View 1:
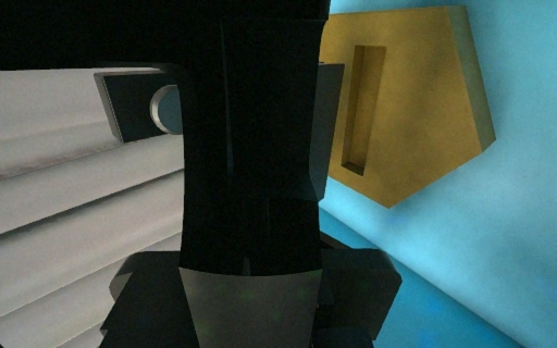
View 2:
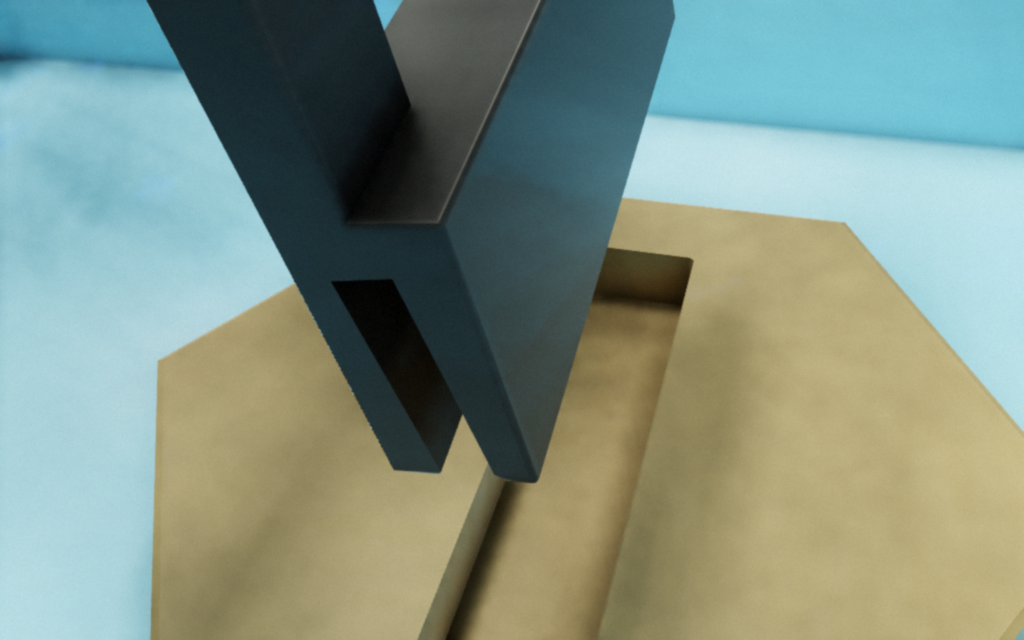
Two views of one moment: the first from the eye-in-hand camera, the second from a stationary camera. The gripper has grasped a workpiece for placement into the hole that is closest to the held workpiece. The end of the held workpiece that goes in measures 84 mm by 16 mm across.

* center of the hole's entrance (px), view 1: (359,117)
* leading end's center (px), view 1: (322,137)
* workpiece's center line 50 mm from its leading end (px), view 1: (263,161)
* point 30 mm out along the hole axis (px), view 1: (330,129)
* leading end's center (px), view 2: (560,204)
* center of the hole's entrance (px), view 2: (575,429)
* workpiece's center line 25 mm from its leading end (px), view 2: (514,28)
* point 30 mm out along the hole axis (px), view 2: (570,272)
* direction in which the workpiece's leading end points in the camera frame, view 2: [0.23, 0.69, 0.69]
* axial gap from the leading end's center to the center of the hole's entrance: 39.3 mm
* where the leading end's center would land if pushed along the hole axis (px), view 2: (567,420)
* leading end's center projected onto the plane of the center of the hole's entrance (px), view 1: (360,120)
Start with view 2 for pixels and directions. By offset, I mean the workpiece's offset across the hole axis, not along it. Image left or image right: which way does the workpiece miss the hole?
Image left
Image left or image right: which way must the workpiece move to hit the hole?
Image right
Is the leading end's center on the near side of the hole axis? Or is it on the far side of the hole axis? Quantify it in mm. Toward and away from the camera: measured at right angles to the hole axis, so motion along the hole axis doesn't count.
far side, 2.0 mm
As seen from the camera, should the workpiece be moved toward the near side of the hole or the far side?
near
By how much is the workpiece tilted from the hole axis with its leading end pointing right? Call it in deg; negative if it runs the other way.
10
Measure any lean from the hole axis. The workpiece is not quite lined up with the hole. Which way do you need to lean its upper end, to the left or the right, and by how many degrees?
To the right, 10°
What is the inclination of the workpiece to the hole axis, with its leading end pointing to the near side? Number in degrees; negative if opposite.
-4
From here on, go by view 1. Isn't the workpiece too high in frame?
No
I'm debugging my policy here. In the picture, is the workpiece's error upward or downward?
Downward
